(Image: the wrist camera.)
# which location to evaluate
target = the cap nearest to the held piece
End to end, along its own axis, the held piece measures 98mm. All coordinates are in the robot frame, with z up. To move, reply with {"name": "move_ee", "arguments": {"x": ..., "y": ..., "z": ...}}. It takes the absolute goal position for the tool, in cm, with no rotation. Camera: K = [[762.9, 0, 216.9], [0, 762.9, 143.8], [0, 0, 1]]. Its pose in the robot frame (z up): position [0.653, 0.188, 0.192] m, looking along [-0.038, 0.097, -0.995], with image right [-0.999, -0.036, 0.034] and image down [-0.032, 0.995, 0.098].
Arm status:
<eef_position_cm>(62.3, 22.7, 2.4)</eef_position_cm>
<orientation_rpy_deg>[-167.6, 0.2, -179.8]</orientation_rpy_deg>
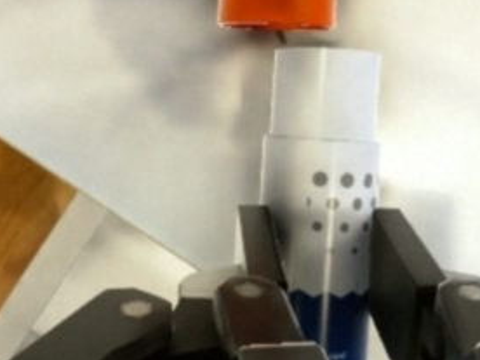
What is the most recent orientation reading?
[-167.6, 0.2, -179.8]
